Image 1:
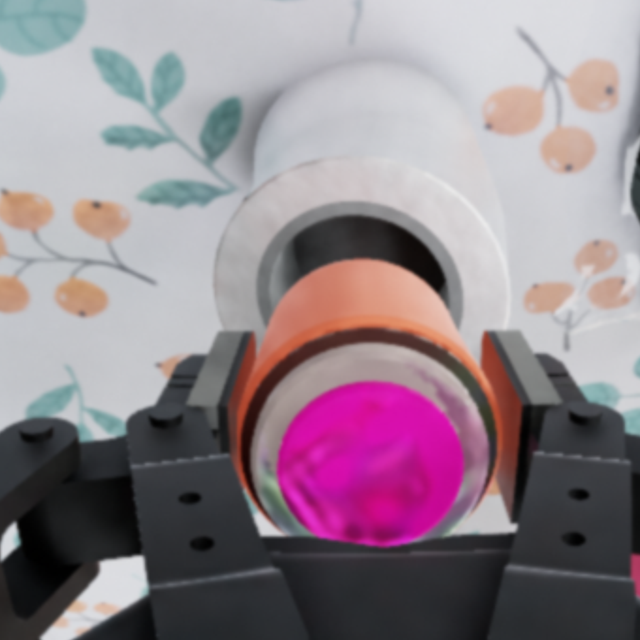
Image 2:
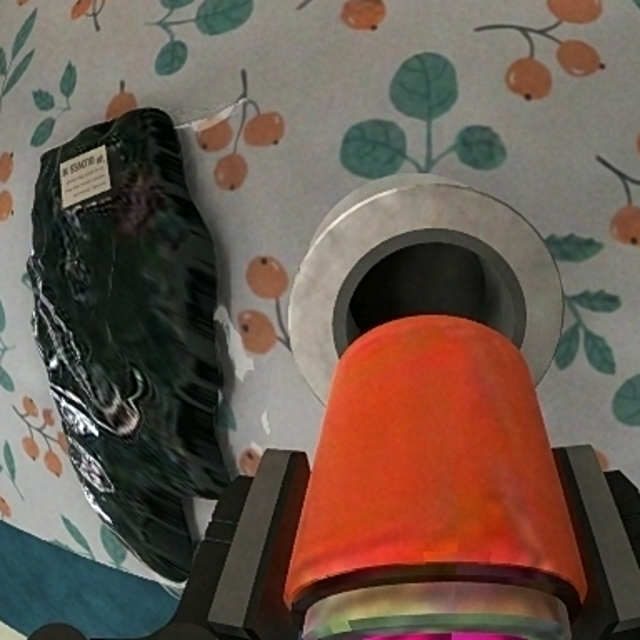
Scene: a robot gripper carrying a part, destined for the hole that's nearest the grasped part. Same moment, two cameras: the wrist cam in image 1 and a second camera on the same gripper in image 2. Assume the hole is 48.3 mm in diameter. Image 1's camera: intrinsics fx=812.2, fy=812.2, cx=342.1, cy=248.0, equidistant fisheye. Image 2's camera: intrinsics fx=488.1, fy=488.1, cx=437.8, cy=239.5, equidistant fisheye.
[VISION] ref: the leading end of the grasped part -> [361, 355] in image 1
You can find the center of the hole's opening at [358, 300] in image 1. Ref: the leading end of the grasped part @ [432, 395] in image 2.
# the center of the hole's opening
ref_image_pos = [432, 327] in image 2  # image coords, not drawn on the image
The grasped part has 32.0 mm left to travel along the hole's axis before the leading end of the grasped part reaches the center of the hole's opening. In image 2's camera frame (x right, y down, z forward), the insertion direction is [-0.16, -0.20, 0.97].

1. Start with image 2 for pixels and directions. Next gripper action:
Tilt the part's tail end 12° right and 11° towards the camera, pivoting on its leading end. Move the part 5.6 mm right and 1.6 mm towards the camera. Then slide it straight in.
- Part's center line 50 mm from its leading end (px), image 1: [366, 447]
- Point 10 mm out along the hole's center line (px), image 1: [353, 319]
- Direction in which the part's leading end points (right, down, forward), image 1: [0.01, -0.18, 0.98]
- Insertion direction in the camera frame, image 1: [0.15, -0.41, 0.90]
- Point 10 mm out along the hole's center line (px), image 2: [438, 341]
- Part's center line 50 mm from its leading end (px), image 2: [439, 615]
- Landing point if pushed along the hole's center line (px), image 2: [414, 339]
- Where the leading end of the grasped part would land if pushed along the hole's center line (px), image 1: [377, 291]

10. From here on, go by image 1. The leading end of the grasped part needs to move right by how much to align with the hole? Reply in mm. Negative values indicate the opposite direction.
-4.1

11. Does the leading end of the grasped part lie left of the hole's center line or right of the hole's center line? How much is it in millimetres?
Right, 4.1 mm
